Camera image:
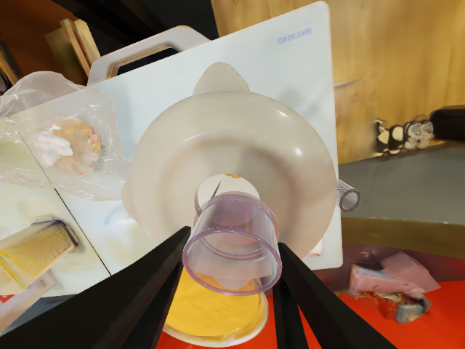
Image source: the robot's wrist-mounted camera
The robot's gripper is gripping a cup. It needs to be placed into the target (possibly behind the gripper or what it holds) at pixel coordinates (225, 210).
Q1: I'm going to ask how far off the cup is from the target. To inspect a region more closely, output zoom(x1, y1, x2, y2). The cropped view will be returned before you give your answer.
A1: zoom(130, 69, 410, 349)
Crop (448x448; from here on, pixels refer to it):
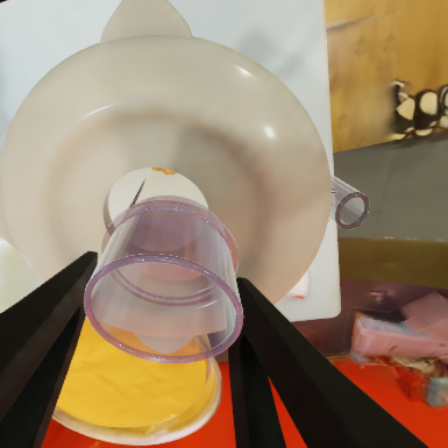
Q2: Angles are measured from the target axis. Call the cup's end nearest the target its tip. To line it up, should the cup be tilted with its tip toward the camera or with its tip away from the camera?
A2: Tilt it 7° with its tip away from the camera.
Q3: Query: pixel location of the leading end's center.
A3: (170, 241)
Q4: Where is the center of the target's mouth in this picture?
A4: (152, 226)
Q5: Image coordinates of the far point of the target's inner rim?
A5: (138, 311)
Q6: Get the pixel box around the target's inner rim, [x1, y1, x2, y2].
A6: [41, 108, 271, 313]
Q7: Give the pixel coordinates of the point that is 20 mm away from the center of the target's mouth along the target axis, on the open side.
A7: (144, 259)
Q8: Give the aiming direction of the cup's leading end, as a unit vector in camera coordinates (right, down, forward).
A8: [0.11, -0.44, 0.89]
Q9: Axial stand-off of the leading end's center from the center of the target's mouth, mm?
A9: 7.1 mm
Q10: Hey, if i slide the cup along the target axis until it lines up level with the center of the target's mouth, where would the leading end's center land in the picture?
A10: (172, 231)
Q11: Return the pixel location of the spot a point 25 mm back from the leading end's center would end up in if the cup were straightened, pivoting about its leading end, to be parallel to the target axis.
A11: (164, 295)
